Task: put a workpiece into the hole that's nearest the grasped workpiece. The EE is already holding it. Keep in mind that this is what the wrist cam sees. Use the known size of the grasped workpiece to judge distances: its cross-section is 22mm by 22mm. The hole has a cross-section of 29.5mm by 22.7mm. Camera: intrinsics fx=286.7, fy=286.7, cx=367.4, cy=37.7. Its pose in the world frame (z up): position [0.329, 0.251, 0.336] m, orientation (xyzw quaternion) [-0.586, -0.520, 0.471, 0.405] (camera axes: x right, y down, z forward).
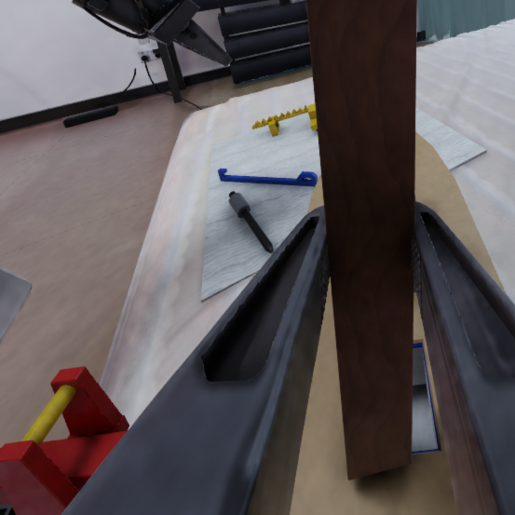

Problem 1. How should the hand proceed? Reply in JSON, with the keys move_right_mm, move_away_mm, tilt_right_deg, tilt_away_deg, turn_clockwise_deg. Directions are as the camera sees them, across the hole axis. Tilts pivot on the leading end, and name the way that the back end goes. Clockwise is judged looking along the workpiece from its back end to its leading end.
{"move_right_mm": 12.3, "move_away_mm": 7.6, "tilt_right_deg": -5, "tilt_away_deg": 3, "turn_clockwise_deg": 7}

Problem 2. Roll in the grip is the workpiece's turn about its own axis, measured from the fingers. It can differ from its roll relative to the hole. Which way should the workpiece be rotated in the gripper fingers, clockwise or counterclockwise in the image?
Clockwise

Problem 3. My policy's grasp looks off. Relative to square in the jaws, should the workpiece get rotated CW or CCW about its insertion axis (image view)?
CW

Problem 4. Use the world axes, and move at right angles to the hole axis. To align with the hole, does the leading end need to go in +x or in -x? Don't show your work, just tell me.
-x

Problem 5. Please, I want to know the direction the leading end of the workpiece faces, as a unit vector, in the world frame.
[-0.03, -0.10, -0.99]

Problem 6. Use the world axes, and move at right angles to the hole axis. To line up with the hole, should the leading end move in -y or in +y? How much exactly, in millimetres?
10.9 mm +y

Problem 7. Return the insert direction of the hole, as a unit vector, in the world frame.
[0.00, 0.00, -1.00]

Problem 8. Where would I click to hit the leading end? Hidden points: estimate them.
(375, 424)

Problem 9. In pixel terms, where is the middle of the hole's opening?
(401, 391)

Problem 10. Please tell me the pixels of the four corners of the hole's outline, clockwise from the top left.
(371, 345), (423, 339), (441, 450), (373, 457)

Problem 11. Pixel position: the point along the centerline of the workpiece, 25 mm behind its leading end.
(373, 381)

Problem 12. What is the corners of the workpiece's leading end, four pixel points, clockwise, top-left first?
(344, 390), (396, 378), (411, 465), (348, 482)

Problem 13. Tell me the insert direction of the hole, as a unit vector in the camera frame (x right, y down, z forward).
[0.13, 0.96, 0.23]

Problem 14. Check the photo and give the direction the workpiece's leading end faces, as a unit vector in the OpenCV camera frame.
[0.03, 0.97, 0.26]

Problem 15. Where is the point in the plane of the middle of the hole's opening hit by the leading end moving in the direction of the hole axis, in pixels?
(376, 430)
